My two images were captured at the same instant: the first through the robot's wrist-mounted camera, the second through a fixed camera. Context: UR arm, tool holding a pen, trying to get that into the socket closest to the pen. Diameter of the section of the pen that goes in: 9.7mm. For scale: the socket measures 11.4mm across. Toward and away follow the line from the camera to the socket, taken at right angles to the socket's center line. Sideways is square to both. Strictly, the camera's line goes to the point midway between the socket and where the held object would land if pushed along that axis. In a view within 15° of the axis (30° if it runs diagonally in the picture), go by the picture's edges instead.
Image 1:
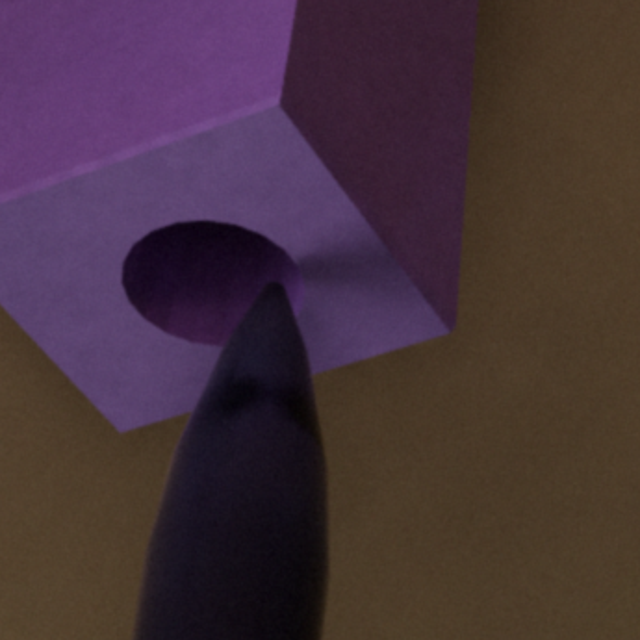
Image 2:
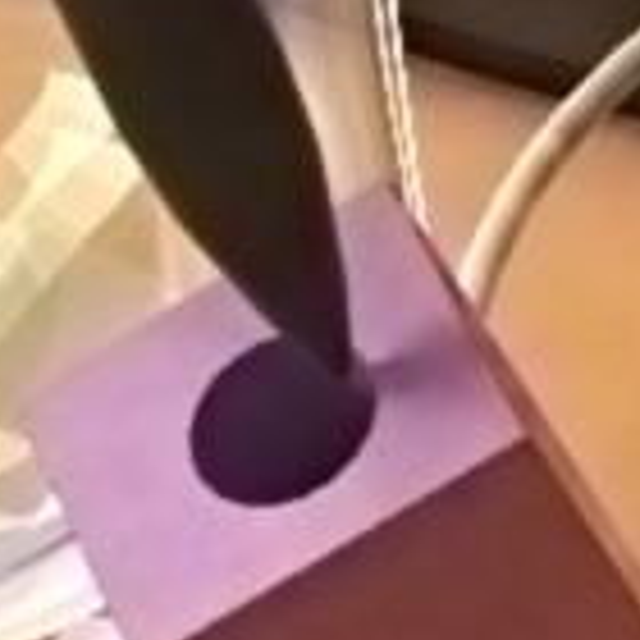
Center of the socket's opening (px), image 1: [213, 285]
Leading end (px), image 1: [274, 290]
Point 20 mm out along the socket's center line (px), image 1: [164, 552]
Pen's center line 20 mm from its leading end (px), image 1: [242, 530]
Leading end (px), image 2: [341, 368]
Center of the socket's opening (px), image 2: [282, 418]
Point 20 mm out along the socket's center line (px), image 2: [135, 218]
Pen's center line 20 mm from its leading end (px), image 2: [215, 119]
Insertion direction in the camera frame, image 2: [0.38, 0.43, 0.82]
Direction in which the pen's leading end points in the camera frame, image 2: [0.33, 0.55, 0.77]
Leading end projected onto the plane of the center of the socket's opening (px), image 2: [352, 384]
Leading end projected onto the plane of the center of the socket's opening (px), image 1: [277, 270]
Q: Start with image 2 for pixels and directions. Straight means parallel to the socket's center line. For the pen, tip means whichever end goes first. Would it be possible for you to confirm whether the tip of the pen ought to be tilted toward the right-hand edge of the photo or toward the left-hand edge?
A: It ought to be tilted toward the right-hand edge.
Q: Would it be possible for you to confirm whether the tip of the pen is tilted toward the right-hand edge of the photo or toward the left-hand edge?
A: It is tilted toward the left-hand edge.
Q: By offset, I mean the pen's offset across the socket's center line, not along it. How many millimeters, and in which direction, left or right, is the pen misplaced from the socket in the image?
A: 4.3 mm, right
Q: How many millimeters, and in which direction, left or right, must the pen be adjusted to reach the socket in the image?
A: 4.3 mm, left
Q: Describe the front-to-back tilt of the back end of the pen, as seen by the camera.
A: Leaning away from the camera
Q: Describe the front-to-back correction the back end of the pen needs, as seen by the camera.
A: Leaning toward the camera
